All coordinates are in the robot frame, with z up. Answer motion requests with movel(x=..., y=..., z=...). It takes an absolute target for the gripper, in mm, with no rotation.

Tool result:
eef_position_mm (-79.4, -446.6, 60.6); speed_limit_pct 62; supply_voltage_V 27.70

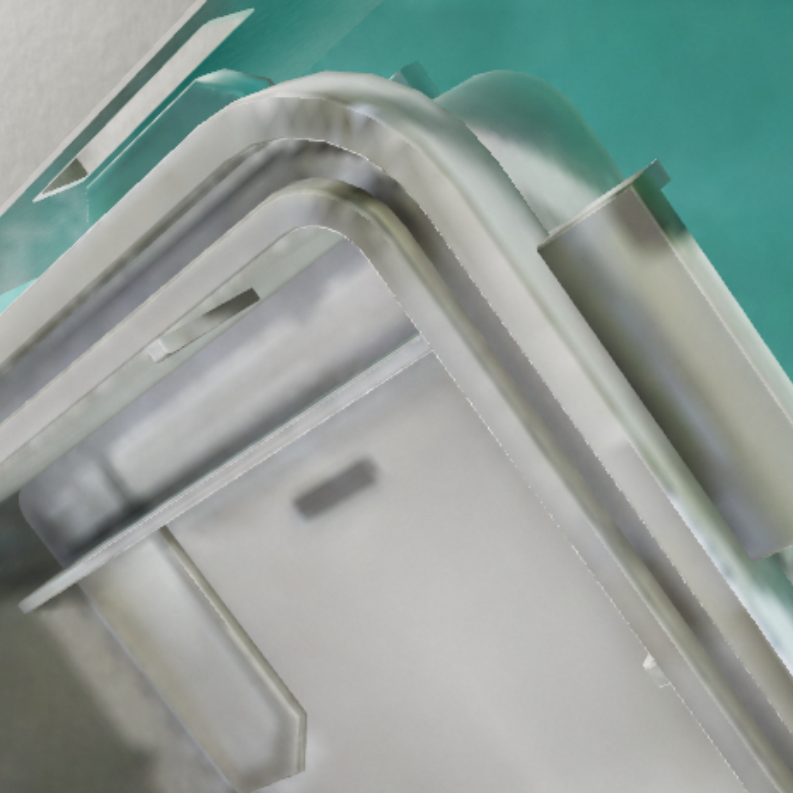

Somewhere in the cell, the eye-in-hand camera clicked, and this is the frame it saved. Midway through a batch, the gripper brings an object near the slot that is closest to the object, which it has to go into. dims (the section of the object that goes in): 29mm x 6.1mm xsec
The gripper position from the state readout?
(-79.4, -446.6, 60.6)
